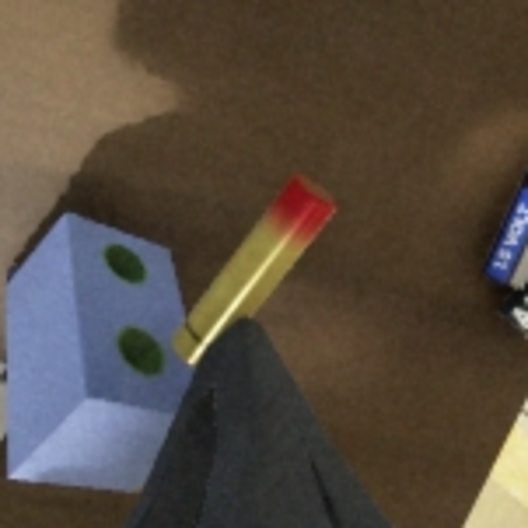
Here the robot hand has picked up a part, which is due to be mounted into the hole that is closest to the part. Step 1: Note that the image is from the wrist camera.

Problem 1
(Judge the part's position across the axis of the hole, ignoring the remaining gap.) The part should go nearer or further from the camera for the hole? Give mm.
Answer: Further, 3.7 mm.
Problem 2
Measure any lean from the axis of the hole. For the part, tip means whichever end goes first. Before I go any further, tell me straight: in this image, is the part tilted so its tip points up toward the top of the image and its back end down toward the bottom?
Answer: No
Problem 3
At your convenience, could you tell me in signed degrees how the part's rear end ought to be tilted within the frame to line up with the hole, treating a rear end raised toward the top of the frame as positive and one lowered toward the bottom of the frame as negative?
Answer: -7°
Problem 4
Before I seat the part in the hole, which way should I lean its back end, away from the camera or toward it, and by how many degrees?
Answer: Toward the camera, by 6 degrees.
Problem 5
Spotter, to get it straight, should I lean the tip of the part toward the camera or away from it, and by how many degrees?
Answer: Away from the camera, 6°
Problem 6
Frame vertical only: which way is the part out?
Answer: Toward the bottom
